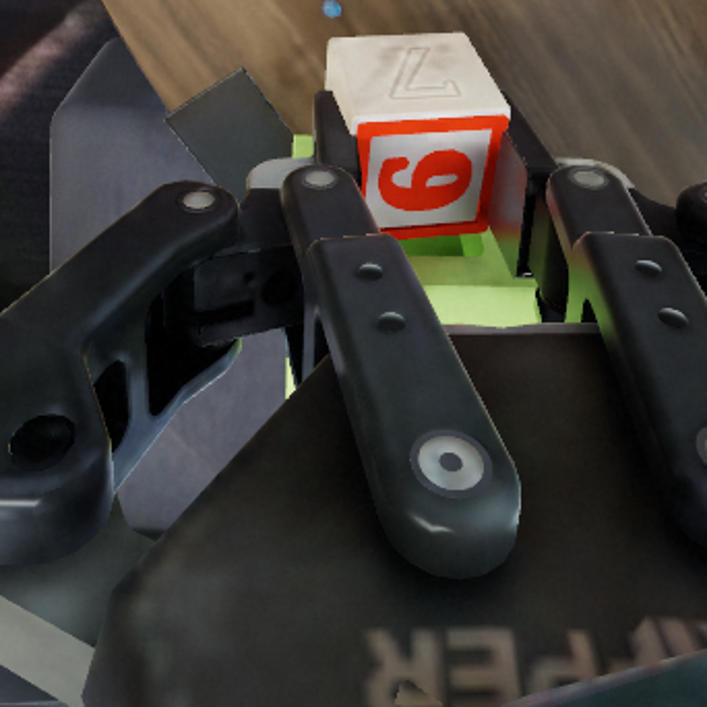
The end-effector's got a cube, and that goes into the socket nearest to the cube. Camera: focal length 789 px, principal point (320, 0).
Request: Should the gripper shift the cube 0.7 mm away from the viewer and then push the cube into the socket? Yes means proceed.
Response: No. That move goes the wrong way. Turn the cube 8° clockwise, as seen from its back end. Move the cube 0.7 mm toward the viewer. Then push it straight in.

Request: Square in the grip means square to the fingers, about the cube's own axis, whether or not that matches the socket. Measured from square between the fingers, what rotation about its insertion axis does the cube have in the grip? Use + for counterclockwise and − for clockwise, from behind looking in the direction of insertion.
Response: 6°

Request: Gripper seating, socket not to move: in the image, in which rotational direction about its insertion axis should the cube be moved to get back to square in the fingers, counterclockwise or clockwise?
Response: Clockwise

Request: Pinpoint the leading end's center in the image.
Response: (400, 190)

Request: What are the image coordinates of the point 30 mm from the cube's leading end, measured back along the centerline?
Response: (413, 72)

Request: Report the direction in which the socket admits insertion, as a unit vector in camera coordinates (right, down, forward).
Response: [-0.03, 0.88, 0.47]

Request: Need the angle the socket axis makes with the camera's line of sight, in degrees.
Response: 48°

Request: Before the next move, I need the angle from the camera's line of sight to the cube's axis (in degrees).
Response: 49°

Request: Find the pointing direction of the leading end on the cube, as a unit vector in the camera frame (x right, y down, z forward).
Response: [-0.04, 0.89, 0.46]

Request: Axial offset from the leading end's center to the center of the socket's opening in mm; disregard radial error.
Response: 2.3 mm

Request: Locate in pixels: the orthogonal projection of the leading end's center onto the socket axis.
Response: (400, 192)

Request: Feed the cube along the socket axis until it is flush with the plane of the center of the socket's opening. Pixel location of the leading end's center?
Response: (399, 198)

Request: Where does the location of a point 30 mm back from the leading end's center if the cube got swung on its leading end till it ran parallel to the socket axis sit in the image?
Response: (411, 72)
